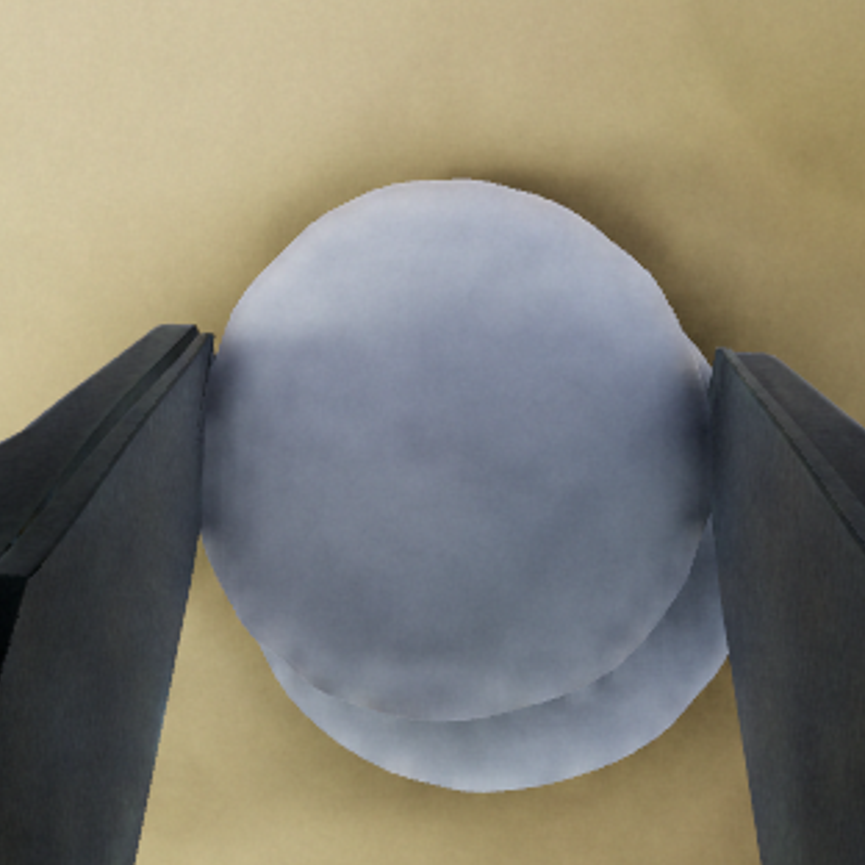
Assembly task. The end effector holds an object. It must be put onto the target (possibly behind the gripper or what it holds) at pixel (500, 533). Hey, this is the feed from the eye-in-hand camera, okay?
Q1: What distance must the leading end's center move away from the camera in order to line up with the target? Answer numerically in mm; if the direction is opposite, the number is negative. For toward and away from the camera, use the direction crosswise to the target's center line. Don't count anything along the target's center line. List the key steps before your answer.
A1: Leading end at [450, 442], target at [500, 533]
Gap along the axis ≈ 1.4 mm
Pushed straight on, it lands at [450, 438]
Its miss has a component of 98.1 px nearer to the camera
Scale that way ≈ 9.39 px/mm
Offset = 98.1 / 9.39 = 10.4 mm
Answer: 10.4

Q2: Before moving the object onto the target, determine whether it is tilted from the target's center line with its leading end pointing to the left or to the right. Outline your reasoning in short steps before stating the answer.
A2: Leading end at [450, 442]
10 mm back along its center line: [454, 466]
If it were straight, that would be at [451, 468]
The difference has a component of 2.9 px to the right
At about 10.28 px/mm, that's 2.9 / 10.28 = 0.3 mm
Its back end leans asin(0.3 / 10) = 2° that way, so its leading end points to the left
Answer: Left

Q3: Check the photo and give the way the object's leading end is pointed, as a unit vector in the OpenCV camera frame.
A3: [-0.01, -0.03, 1.00]

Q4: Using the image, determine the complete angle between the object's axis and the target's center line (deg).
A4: 2 degrees
